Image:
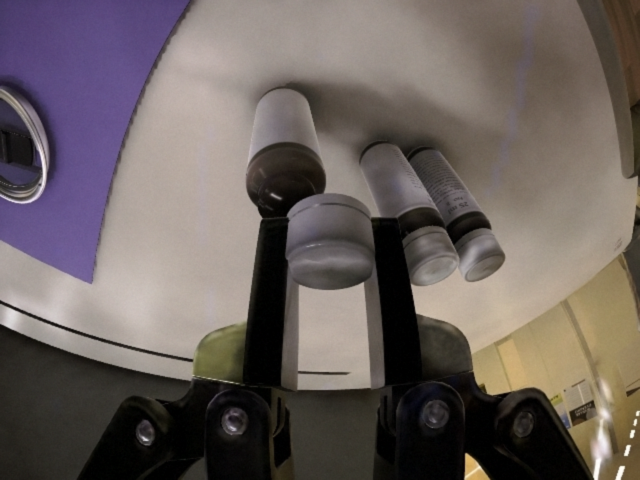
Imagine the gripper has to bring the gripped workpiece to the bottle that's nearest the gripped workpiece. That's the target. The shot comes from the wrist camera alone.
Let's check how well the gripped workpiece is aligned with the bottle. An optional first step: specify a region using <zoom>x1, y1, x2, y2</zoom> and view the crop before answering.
<zoom>190, 130, 390, 330</zoom>
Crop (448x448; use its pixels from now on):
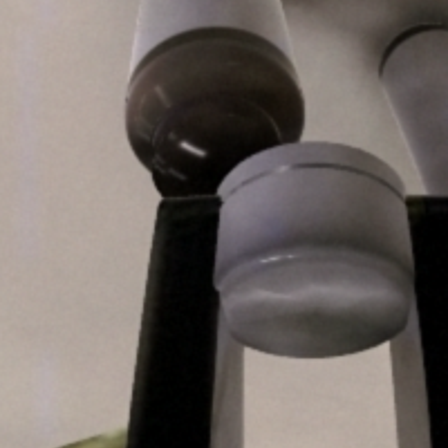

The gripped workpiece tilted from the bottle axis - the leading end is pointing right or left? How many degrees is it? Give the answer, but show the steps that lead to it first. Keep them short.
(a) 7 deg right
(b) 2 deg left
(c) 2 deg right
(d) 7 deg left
Leading end at [311, 209]
10 mm back along its center line: [314, 285]
If it were straight, that would be at [325, 280]
The difference has a component of 11.7 px left
At about 9.92 px/mm, that's 11.7 / 9.92 = 1.2 mm
Its tail end leans asin(1.2 / 10) = 7° that way, so its leading end points right
Answer: a

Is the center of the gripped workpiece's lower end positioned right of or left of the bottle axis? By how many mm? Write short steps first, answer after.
Leading end at [311, 209], bottle at [217, 172]
Gap along the axis ≈ 8.6 mm
Pushed straight on, it lands at [301, 158]
Its miss has a component of 84.6 px right
Scale that way ≈ 8.33 px/mm
Offset = 84.6 / 8.33 = 10.2 mm
Answer: 10.2 mm right

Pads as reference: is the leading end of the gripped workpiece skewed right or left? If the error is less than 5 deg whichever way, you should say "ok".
ok

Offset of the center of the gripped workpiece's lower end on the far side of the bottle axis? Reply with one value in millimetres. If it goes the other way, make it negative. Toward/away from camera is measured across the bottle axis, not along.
-0.5

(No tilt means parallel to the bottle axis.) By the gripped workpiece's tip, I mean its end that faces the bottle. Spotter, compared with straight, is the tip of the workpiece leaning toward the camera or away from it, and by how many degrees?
Toward the camera, 3°

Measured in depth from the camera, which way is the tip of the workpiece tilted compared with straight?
Toward the camera

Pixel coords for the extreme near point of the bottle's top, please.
[207, 119]

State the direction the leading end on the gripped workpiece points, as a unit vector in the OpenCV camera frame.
[-0.01, -0.80, 0.60]
